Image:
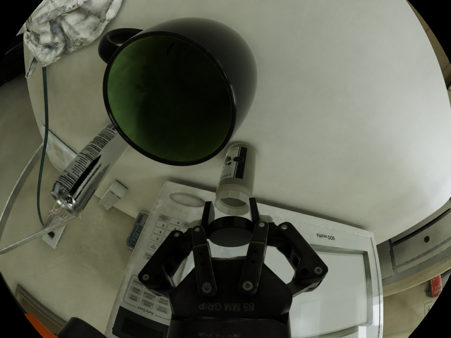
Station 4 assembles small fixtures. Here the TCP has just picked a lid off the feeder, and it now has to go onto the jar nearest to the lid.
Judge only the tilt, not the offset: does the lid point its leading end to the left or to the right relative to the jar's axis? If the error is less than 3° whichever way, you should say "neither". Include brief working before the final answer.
Leading end at (231, 228)
10 mm back along its center line: (231, 236)
If it were straight, that would be at (229, 237)
The difference has a component of 1.8 px to the right
At about 1.04 px/mm, that's 1.8 / 1.04 = 1.7 mm
Its tail end leans asin(1.7 / 10) = 10° that way, so its leading end points to the left
=> Left

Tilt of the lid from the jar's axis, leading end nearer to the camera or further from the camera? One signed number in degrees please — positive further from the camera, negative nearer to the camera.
+6

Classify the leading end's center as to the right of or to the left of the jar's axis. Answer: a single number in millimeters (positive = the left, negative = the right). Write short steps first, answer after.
Leading end at (231, 228), jar at (232, 207)
Gap along the axis ≈ 24.2 mm
Pushed straight on, it lands at (235, 207)
Its miss has a component of 3.1 px to the right
Scale that way ≈ 0.94 px/mm
Offset = 3.1 / 0.94 = 3.3 mm
=> -3.3

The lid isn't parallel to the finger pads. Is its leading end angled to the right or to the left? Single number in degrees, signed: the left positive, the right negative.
0

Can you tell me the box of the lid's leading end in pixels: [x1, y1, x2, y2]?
[209, 215, 254, 237]

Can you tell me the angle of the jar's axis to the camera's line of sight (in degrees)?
59
